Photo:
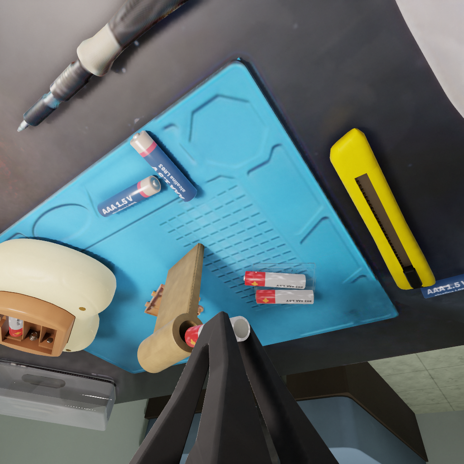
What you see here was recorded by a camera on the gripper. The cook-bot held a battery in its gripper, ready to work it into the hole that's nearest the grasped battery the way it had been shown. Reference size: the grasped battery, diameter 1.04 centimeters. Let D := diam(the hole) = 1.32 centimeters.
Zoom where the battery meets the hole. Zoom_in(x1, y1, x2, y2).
zoom_in(130, 280, 230, 380)
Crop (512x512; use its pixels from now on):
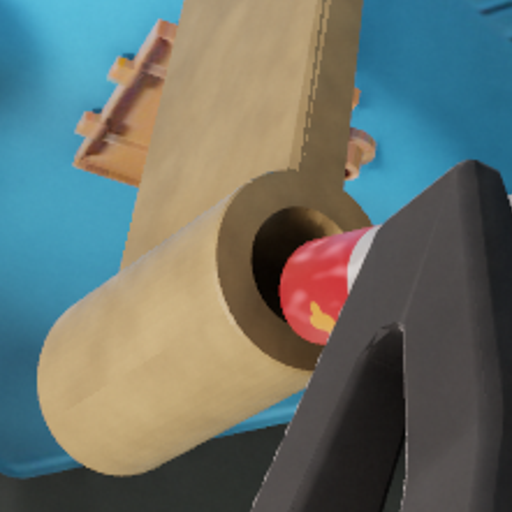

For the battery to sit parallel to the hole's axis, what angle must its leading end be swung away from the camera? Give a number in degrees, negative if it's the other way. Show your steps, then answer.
Leading end at (317, 292)
10 mm back along its center line: (365, 283)
If it were straight, that would be at (370, 260)
The difference has a component of 13.5 px closer to the camera
At about 8.09 px/mm, that's 13.5 / 8.09 = 1.7 mm
Its rear end leans asin(1.7 / 10) = 10° that way, so its leading end points farther from the camera
Answer: -10

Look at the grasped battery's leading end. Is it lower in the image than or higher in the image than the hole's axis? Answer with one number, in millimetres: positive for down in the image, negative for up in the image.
2.8

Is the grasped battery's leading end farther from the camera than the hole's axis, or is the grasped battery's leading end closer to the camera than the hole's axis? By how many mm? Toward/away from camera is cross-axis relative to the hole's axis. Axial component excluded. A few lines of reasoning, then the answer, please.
Leading end at (317, 292), hole at (305, 267)
Gap along the axis ≈ 3.3 mm
Pushed straight in, it lands at (301, 301)
Its miss has a component of 20.3 px closer to the camera
Scale that way ≈ 7.89 px/mm
Offset = 20.3 / 7.89 = 2.6 mm
Answer: closer, 2.6 mm

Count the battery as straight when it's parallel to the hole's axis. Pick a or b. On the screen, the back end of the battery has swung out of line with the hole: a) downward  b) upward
a

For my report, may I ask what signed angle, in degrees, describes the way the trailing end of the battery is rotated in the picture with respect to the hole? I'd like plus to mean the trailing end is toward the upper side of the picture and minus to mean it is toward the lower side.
-9°

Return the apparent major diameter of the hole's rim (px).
127 px

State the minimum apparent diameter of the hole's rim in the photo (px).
102 px

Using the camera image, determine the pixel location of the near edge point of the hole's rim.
(259, 294)

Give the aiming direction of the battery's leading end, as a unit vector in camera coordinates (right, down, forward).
[-0.57, 0.34, 0.75]

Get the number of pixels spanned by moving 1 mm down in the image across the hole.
9.6

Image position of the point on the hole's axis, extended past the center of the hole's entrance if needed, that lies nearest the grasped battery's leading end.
(321, 257)
